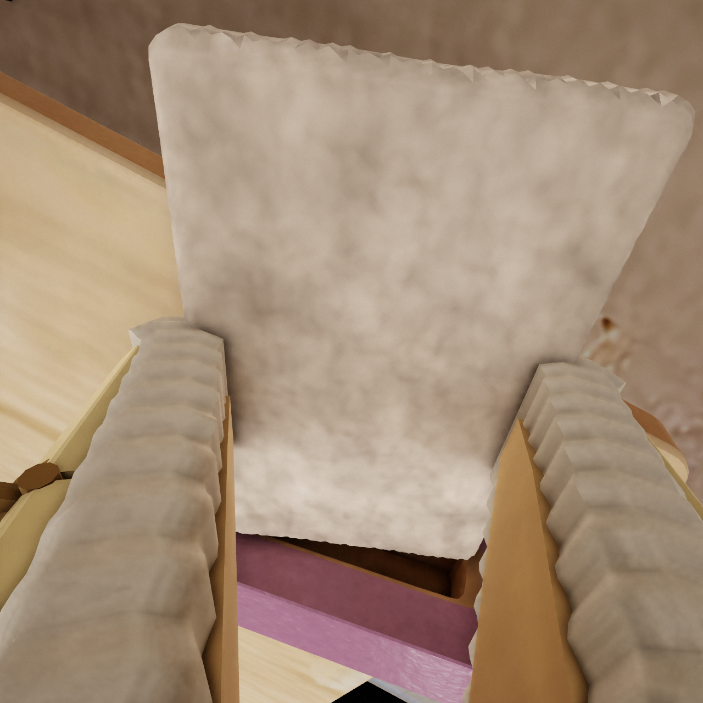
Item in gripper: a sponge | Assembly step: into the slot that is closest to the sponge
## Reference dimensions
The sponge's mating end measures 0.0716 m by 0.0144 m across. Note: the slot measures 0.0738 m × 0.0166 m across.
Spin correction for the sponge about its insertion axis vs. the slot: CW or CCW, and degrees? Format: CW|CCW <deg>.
CW 12
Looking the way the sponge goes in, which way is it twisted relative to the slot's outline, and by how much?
Counterclockwise, 12°
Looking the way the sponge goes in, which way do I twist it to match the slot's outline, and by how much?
Clockwise, 12°
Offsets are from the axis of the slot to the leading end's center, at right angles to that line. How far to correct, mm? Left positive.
2.4 mm
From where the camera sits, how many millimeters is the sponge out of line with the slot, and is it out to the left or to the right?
2.4 mm, to the right
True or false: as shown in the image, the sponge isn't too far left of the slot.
True
